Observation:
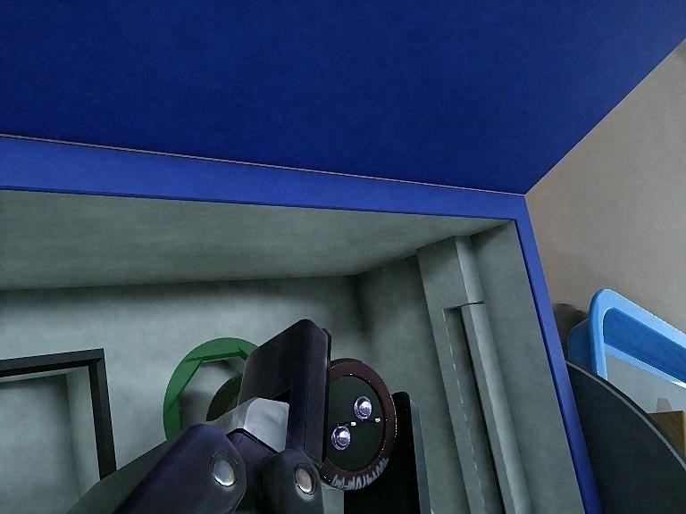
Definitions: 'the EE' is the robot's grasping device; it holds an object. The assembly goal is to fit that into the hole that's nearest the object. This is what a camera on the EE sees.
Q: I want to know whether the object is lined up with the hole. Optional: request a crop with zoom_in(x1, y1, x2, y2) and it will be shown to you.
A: zoom_in(110, 174, 450, 514)
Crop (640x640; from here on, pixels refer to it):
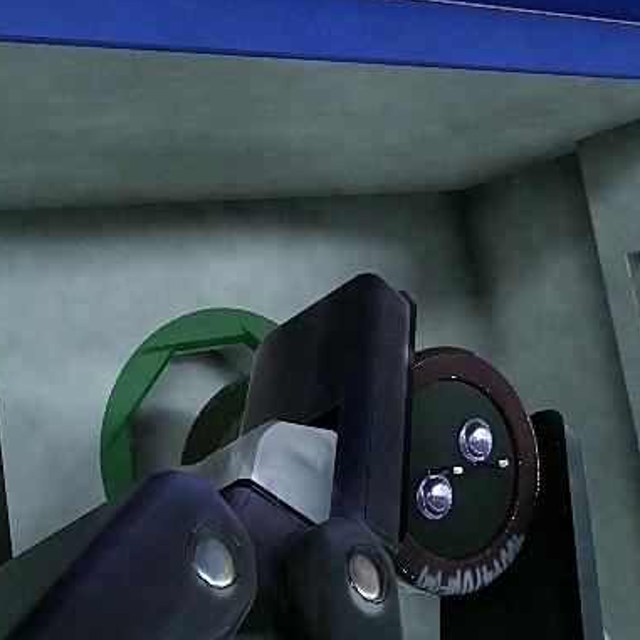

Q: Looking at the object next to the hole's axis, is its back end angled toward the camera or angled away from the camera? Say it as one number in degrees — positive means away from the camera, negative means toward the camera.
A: -1

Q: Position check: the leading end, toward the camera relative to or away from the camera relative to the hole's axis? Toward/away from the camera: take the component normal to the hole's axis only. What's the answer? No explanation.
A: away

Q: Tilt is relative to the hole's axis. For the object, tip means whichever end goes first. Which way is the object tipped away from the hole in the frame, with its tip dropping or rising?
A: rising

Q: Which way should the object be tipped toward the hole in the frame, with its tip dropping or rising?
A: dropping
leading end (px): [263, 472]
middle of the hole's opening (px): [229, 444]
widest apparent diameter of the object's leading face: 202 px
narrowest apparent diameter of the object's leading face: 166 px
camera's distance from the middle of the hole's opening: 18.8 cm
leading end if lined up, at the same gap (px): [250, 441]
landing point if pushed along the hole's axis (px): [241, 474]
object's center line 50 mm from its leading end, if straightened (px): [482, 451]
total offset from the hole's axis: 5 mm
